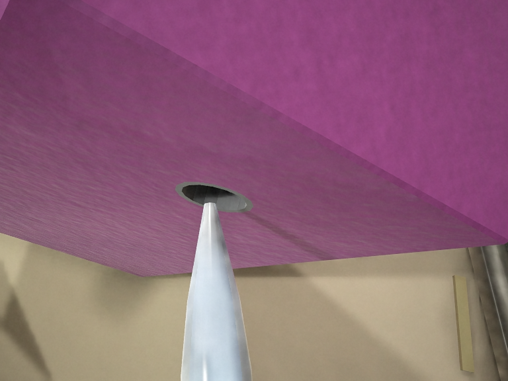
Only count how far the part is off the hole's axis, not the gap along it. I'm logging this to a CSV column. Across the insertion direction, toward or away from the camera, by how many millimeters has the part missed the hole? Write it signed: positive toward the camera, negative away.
2
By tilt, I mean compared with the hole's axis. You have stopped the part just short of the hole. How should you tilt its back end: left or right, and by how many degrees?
Left, 16°
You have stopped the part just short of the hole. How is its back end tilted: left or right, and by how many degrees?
Right, 16°
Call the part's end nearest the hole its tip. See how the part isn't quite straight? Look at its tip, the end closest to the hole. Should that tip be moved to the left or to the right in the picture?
Right
